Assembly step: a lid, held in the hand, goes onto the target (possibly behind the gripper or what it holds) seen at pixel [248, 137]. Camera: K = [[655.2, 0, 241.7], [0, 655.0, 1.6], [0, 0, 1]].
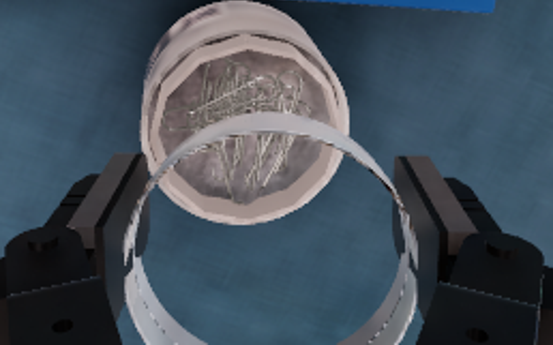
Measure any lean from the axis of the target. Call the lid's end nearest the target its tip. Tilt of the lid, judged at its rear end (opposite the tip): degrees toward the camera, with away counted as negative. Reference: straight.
7°

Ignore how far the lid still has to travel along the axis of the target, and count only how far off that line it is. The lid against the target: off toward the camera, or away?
away

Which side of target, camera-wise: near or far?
Far.

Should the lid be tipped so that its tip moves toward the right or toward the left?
Its tip should move toward the left.
